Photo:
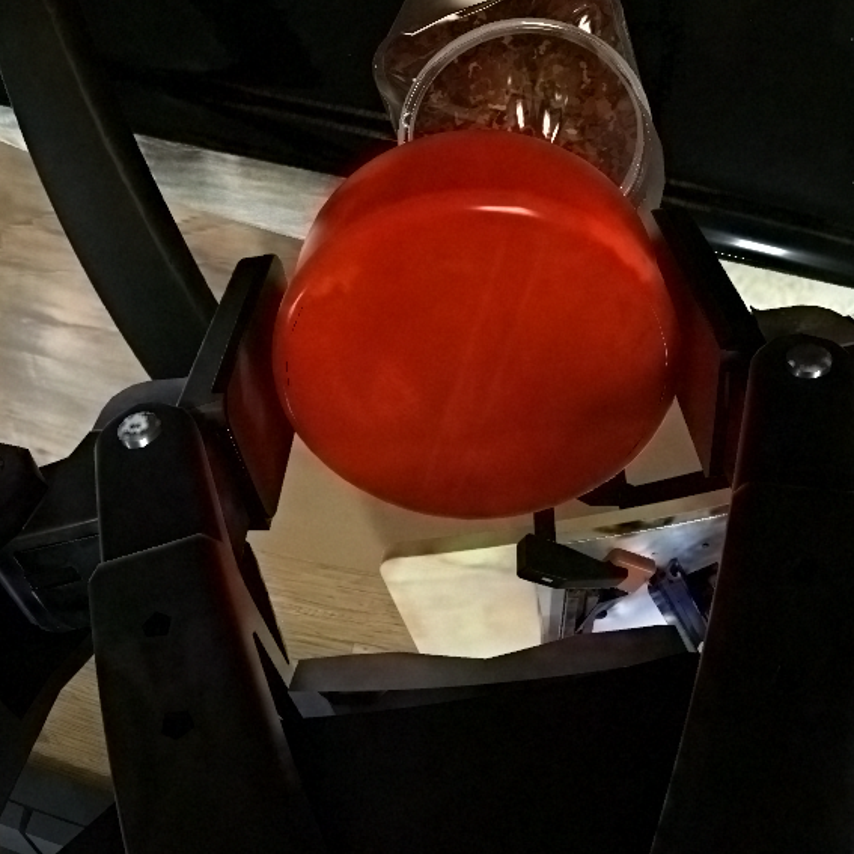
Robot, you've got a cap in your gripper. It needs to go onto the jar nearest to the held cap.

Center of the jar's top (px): (532, 185)
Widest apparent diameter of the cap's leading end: 358 px
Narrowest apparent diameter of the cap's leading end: 304 px
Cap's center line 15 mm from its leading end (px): (475, 357)
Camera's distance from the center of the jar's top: 14.4 cm
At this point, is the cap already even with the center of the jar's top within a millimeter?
No
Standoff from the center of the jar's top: 30.1 mm
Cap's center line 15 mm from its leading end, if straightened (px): (475, 358)
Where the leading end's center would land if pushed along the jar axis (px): (476, 214)
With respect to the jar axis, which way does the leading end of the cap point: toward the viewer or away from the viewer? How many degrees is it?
0.6° away
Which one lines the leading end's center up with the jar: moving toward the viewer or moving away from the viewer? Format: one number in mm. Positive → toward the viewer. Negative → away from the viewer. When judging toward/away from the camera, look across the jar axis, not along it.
5.1
